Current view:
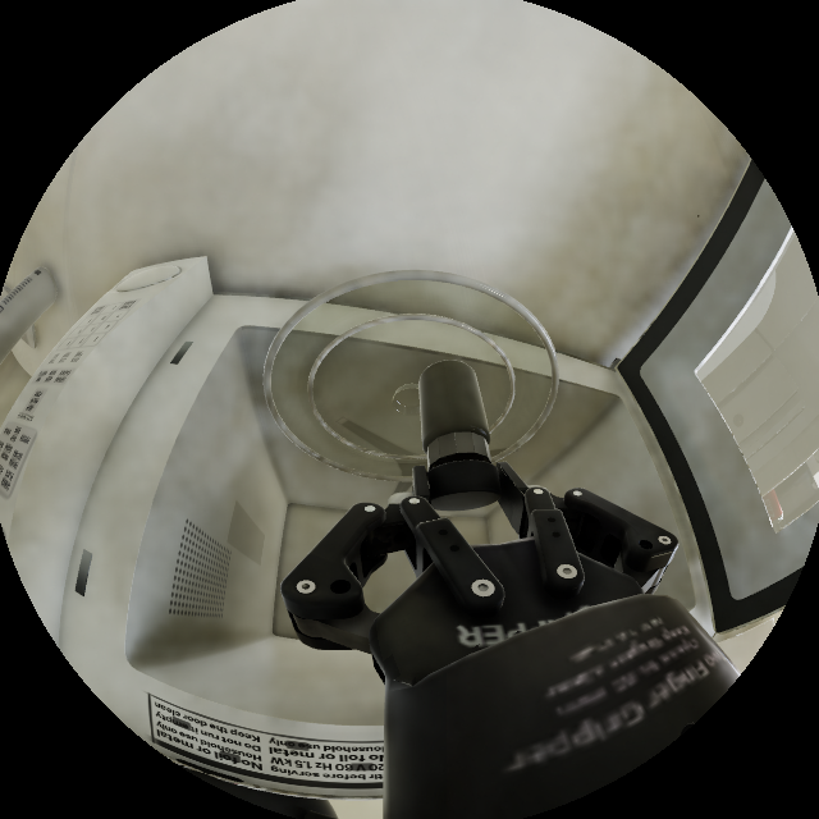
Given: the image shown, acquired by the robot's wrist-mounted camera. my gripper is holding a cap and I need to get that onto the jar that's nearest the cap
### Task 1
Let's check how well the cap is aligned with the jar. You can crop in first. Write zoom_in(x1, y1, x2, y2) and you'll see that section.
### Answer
zoom_in(410, 410, 540, 540)
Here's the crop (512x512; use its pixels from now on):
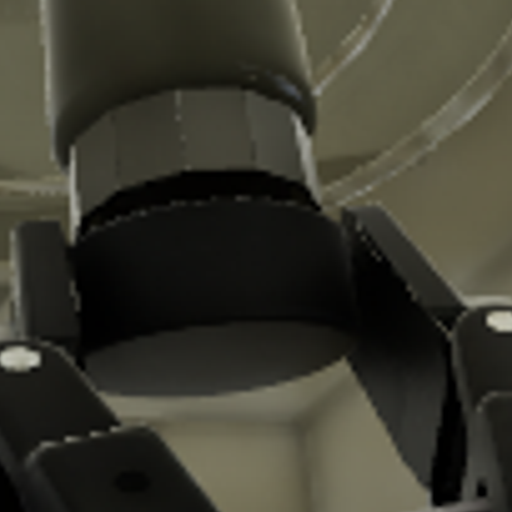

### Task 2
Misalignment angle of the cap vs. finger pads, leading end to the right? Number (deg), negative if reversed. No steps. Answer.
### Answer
0

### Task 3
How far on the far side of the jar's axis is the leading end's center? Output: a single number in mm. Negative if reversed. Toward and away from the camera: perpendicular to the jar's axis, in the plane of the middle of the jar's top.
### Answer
+1.5

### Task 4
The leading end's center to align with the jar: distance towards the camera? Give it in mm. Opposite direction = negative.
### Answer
+1.5

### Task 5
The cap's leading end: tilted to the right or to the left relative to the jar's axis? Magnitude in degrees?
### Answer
Right, 1°

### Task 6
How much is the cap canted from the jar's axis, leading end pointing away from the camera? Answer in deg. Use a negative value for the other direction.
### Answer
-6

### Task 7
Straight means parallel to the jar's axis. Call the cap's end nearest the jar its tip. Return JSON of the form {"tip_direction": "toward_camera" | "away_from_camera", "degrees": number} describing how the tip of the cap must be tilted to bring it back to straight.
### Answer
{"tip_direction": "away_from_camera", "degrees": 6}
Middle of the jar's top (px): (198, 233)
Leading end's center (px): (201, 253)
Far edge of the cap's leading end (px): (207, 297)
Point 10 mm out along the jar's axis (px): (206, 294)
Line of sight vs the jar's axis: 63°
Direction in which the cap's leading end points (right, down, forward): [-0.02, -0.83, 0.55]
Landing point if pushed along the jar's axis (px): (199, 237)
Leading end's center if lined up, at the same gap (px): (200, 248)
